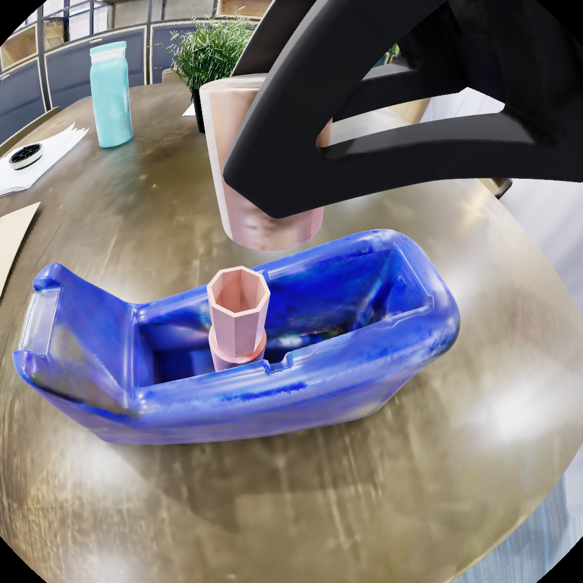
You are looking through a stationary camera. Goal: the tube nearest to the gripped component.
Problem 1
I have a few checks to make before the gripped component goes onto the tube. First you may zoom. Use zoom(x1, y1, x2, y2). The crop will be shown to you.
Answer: zoom(160, 120, 360, 320)
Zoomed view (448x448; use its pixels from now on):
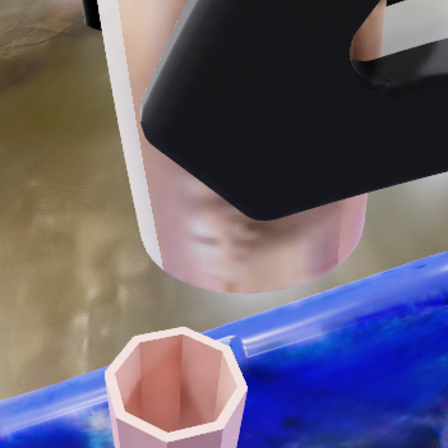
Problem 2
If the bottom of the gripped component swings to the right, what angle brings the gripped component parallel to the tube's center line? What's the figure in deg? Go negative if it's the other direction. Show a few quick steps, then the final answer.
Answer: Bottom at x=252, y=220
10 mm back along its center line: x=248, y=146
If it were straight, that would be at x=264, y=147
The difference has a component of 15.8 px to the left
At about 9.4 px/mm, that's 15.8 / 9.4 = 1.7 mm
Its upper end leans asin(1.7 / 10) = 10° that way, so its bottom points to the right
So: -10
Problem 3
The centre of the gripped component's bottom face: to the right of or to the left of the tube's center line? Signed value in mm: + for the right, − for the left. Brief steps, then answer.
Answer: Bottom at x=252, y=220, tube at x=175, y=380
Gap along the axis ≈ 26.1 mm
Pushed straight on, it lands at x=230, y=360
Its miss has a component of 52.7 px to the right
Scale that way ≈ 6.82 px/mm
Offset = 52.7 / 6.82 = 7.7 mm
So: 7.7
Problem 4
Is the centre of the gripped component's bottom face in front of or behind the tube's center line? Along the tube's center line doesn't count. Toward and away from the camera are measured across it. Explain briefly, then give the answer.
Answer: Bottom at x=252, y=220, tube at x=175, y=380
Gap along the axis ≈ 26.1 mm
Pushed straight on, it lands at x=230, y=360
Its miss has a component of 24.5 px away from the viewer
Scale that way ≈ 5.37 px/mm
Offset = 24.5 / 5.37 = 4.6 mm
So: Behind
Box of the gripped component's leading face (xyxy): [141, 162, 363, 296]
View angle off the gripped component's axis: 53 degrees
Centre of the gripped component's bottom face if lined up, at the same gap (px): x=181, y=237
